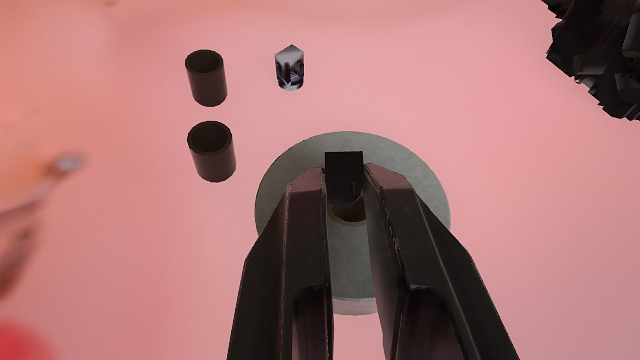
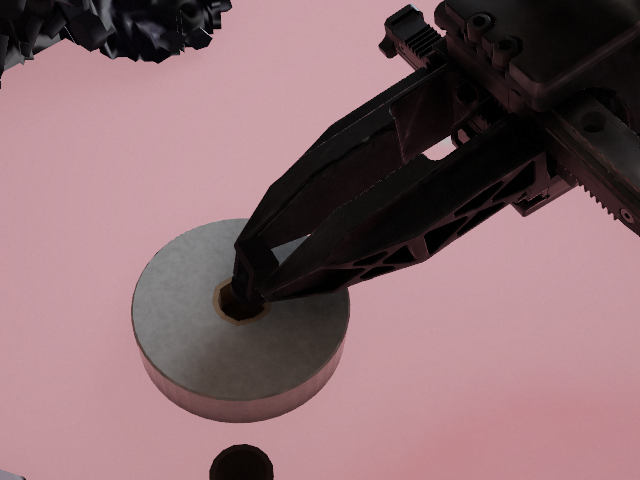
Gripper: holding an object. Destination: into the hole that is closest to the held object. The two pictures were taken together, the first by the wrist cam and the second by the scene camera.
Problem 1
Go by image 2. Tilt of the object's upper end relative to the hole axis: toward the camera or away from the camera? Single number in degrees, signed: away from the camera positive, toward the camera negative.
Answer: 2
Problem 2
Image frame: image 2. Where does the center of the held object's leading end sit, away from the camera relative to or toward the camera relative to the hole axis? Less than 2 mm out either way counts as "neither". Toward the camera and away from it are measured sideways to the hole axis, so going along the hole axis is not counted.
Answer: toward
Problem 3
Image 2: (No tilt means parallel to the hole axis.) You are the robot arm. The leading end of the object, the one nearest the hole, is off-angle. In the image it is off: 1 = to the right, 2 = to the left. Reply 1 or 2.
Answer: 2
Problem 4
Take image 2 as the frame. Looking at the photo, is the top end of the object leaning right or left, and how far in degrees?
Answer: Right, 7°
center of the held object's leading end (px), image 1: (341, 190)
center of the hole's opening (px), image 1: (352, 203)
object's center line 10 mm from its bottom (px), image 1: (343, 174)
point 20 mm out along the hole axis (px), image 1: (358, 165)
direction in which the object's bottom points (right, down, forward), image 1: [0.01, 0.47, 0.88]
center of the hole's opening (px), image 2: (242, 299)
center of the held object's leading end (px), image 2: (251, 290)
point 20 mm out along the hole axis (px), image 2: (240, 256)
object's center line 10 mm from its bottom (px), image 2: (255, 267)
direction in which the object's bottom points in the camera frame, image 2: [-0.18, 0.65, 0.74]
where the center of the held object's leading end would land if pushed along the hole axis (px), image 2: (252, 308)
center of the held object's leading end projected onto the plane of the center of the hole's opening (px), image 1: (339, 206)
